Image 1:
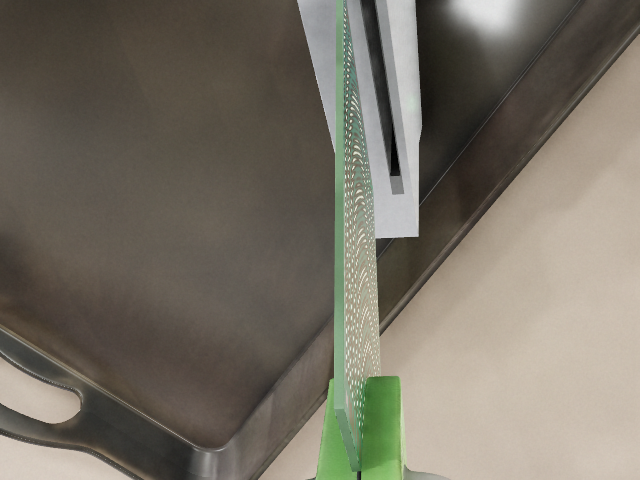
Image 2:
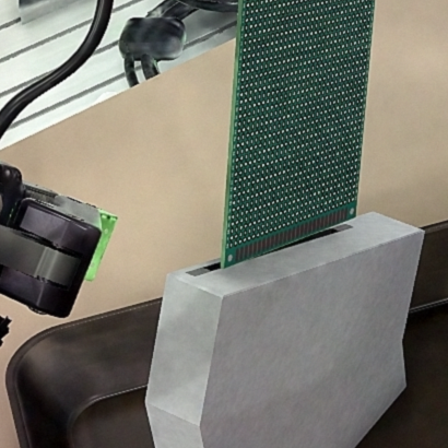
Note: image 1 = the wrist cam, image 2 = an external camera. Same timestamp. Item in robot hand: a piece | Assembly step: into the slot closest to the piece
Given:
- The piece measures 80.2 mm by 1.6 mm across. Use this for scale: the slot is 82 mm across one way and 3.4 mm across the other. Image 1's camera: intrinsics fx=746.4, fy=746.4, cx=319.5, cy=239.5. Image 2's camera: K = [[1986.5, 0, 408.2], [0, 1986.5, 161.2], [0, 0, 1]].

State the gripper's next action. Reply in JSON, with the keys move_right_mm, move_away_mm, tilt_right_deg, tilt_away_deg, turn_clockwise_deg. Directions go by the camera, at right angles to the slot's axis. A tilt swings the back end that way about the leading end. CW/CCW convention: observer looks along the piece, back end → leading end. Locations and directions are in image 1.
{"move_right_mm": 6.7, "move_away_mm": -0.4, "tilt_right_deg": -4, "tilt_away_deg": 5, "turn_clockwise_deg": -2}

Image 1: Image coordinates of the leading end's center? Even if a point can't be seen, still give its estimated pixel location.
(357, 97)

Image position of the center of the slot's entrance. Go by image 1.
(381, 85)

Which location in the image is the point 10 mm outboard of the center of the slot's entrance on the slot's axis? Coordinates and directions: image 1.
(380, 109)

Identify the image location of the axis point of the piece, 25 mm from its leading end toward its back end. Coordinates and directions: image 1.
(358, 156)

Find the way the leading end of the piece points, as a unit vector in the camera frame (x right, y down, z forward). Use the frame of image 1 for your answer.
[0.02, -0.76, 0.64]

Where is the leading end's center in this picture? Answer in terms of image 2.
(291, 241)

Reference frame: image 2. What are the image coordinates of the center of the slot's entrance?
(274, 248)

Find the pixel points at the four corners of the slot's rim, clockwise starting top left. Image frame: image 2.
(203, 267), (332, 228), (339, 231), (211, 270)

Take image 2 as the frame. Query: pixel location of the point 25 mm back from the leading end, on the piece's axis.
(296, 175)

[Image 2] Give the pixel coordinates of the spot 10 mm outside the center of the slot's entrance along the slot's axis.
(279, 222)

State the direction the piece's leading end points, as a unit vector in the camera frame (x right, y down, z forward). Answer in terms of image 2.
[-0.09, 0.95, 0.29]

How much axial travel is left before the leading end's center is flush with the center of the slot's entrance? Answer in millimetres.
5.0 mm

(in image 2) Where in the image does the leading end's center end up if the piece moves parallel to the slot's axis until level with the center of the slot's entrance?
(288, 254)

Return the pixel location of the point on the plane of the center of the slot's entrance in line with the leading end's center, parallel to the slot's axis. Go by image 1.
(358, 85)

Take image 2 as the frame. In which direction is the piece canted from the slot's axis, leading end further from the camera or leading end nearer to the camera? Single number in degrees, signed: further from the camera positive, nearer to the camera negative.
1

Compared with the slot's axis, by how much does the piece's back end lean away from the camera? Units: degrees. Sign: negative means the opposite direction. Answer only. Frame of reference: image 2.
-1
